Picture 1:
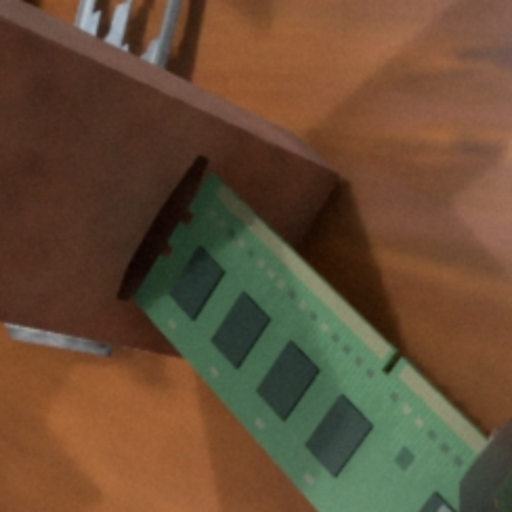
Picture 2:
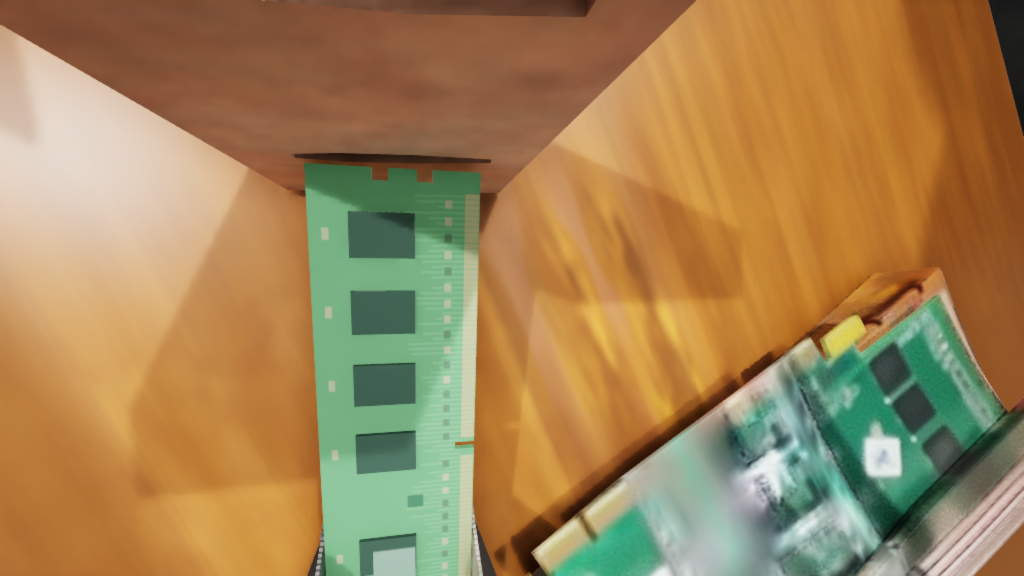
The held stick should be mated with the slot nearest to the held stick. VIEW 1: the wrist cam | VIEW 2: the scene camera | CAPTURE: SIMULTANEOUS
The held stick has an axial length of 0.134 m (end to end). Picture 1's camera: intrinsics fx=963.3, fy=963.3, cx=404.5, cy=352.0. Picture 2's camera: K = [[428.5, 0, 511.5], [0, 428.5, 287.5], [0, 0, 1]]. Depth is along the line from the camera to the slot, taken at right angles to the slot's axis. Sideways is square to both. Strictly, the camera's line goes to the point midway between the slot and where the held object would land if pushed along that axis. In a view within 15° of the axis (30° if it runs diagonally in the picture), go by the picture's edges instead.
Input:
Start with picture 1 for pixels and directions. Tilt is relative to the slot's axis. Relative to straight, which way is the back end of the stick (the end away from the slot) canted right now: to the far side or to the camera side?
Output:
Far side
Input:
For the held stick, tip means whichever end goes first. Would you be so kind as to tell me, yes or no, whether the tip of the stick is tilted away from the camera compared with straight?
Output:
No
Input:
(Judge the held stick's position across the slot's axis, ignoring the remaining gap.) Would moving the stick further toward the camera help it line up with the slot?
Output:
Yes
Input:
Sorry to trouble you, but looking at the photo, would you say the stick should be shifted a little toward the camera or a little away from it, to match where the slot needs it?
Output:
toward
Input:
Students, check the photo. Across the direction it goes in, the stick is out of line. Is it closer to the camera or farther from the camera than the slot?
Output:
Farther
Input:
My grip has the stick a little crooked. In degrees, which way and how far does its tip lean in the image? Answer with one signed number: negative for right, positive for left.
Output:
2°
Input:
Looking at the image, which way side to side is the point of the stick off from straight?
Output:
Left
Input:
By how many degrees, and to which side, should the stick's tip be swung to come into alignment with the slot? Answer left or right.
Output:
2 degrees, right
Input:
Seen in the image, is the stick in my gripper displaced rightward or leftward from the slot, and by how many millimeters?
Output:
Rightward, 0.7 mm
